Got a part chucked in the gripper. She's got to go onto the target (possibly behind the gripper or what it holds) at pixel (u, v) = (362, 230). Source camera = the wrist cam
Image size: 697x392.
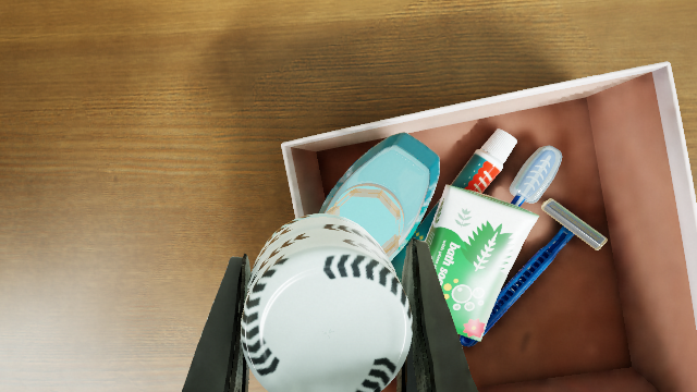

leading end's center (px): (321, 277)
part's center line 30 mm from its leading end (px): (327, 325)
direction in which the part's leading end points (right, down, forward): [-0.10, -0.12, 0.99]
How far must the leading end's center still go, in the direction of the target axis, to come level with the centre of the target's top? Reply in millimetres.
Can't tell exactly from nearly end-on: about 36 to 52 mm. A look from the side would help.
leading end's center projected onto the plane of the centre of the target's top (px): (340, 248)
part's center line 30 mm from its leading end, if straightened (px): (294, 316)
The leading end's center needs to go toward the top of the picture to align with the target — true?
yes
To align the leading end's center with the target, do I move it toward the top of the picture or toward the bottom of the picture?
up
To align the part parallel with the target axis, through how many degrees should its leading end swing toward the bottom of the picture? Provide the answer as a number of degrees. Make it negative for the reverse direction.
3
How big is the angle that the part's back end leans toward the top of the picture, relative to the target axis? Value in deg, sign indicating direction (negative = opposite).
-3
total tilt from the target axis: 12°
